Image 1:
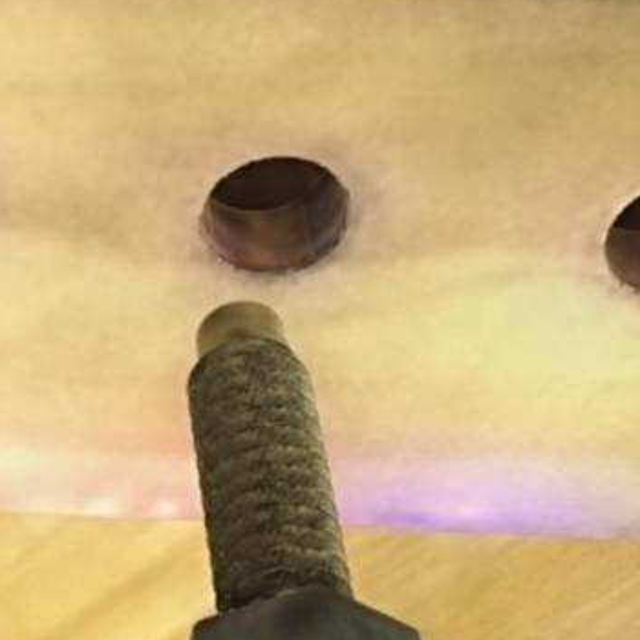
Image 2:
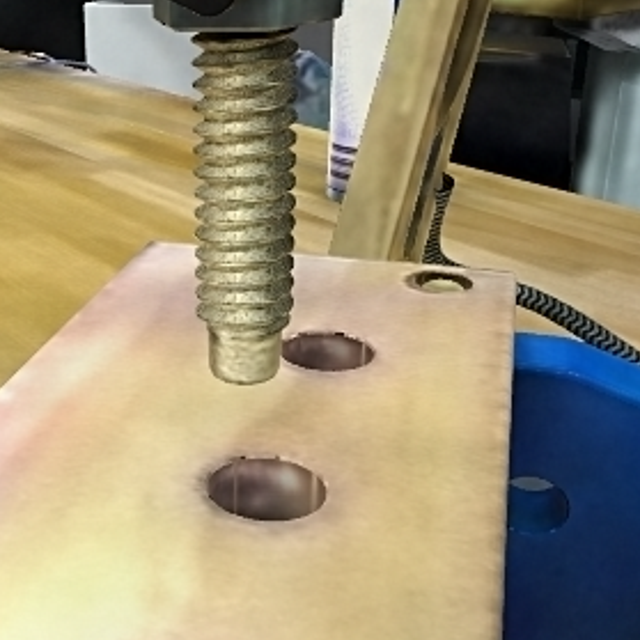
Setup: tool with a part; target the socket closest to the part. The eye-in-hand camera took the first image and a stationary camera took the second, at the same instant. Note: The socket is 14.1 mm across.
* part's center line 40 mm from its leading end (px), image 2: [244, 34]
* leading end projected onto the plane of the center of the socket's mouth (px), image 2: [242, 464]
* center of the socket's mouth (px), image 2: [266, 486]
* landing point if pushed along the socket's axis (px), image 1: [226, 247]
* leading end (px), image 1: [239, 331]

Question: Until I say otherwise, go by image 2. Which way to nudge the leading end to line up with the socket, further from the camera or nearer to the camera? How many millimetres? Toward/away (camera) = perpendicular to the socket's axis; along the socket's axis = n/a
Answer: nearer, 4.8 mm
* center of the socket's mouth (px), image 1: [274, 218]

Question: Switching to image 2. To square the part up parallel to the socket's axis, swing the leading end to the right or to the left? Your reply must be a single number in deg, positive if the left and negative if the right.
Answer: 1
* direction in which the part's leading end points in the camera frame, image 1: [0.03, -0.72, 0.69]
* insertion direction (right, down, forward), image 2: [0.05, 0.93, 0.37]
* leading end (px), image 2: [244, 371]
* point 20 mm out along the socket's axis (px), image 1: [298, 351]
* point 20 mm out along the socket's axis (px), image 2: [269, 334]
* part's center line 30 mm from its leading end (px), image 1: [276, 560]
